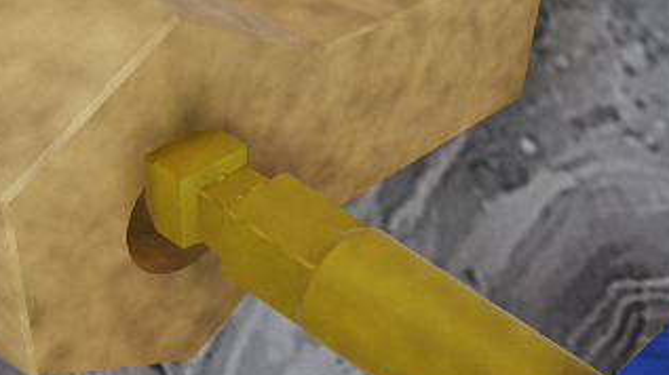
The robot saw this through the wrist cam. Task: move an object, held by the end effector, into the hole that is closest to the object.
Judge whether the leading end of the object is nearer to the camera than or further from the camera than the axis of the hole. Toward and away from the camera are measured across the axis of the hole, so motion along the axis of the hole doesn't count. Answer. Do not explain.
nearer
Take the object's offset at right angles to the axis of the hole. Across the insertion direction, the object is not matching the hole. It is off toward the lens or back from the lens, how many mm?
Toward the lens, 6 mm.
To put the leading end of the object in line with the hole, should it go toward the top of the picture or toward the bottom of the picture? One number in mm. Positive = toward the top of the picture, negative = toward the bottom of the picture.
-3
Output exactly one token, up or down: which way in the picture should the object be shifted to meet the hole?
down
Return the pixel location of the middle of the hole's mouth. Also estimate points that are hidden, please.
(187, 210)
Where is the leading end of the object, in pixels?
(169, 167)
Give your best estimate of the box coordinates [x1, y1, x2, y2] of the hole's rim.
[126, 144, 242, 274]
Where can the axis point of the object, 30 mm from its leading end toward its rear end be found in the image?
(421, 333)
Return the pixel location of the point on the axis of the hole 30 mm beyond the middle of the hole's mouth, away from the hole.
(425, 369)
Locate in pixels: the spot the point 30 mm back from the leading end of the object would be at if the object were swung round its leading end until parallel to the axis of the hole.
(419, 332)
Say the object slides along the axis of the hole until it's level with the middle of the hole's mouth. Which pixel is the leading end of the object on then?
(168, 166)
